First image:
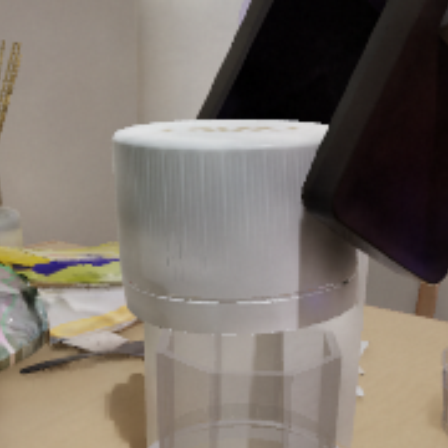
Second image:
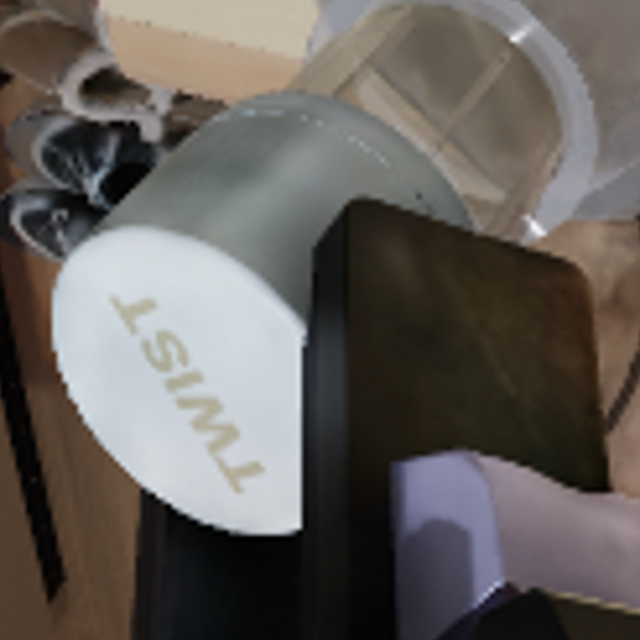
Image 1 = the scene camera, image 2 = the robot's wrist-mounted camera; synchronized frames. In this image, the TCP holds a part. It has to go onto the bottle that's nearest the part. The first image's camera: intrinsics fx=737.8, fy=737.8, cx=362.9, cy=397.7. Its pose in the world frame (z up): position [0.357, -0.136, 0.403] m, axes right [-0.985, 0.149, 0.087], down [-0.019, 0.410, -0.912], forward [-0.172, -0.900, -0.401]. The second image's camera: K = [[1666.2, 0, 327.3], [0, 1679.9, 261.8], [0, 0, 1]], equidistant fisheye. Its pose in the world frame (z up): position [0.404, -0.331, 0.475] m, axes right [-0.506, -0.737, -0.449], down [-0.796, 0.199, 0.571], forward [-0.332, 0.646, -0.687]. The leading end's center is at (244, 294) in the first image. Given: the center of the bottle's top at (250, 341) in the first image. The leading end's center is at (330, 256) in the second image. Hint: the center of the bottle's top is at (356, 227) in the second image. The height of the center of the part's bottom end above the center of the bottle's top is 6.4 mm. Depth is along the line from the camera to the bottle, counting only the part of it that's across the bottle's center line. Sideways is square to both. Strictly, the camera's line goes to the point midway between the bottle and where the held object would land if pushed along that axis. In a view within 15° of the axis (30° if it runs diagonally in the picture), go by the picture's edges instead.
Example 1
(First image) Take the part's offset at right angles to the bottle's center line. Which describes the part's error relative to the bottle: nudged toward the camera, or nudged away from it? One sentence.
It's nudged away from the camera.
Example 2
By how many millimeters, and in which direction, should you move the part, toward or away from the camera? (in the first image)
1.4 mm toward the camera
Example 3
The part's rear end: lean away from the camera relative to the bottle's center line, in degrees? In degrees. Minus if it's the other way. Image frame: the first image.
-1
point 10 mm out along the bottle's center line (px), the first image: (252, 272)
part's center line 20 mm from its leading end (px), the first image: (234, 143)
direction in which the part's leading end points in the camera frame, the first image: [-0.01, 0.90, 0.43]
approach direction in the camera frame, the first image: [-0.09, 0.91, 0.40]
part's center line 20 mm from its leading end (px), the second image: (203, 383)
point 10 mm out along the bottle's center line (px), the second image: (306, 292)
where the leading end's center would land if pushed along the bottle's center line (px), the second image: (362, 215)
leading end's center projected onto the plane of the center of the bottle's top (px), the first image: (243, 337)
